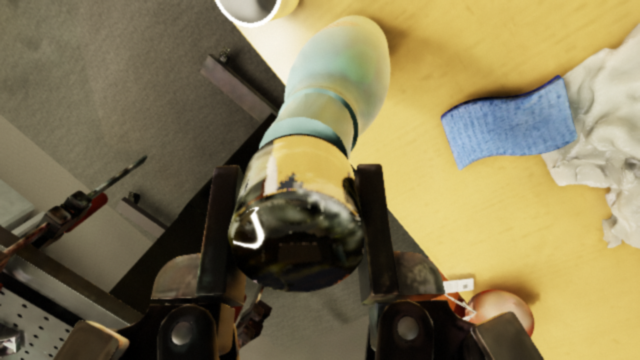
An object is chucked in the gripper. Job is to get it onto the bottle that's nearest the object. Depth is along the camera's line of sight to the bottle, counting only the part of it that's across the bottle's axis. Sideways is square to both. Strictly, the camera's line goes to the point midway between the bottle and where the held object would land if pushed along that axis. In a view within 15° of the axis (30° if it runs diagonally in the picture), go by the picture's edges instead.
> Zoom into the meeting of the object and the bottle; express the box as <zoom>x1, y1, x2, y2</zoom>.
<zoom>190, 70, 410, 290</zoom>
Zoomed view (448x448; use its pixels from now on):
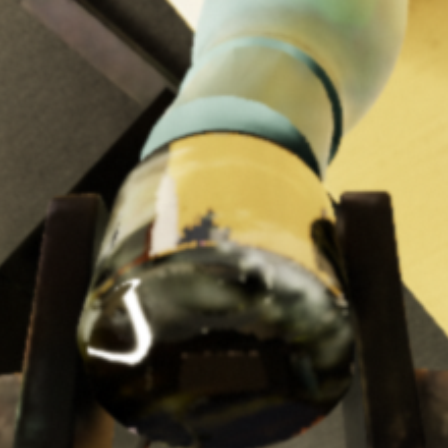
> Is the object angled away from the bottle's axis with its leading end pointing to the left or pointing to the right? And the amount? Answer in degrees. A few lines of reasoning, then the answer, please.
Leading end at (224, 224)
30 mm back along its center line: (223, 349)
If it were straight, that would be at (176, 334)
The difference has a component of 49.6 px to the right
At about 7.48 px/mm, that's 49.6 / 7.48 = 6.6 mm
Its rear end leans asin(6.6 / 30) = 13° that way, so its leading end points to the left
Final answer: Left, 13 degrees
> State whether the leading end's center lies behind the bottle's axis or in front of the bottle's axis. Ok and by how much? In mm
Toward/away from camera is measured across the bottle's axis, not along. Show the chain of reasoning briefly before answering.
Leading end at (224, 224), bottle at (229, 185)
Gap along the axis ≈ 3.8 mm
Pushed straight on, it lands at (228, 213)
Its miss has a component of 26.0 px away from the viewer
Scale that way ≈ 4.97 px/mm
Offset = 26.0 / 4.97 = 5.2 mm
Final answer: Behind, 5.2 mm
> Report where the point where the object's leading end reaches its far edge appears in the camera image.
(189, 299)
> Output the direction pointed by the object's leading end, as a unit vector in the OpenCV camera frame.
[-0.05, -0.56, 0.83]
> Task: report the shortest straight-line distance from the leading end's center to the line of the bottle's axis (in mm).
5.5 mm
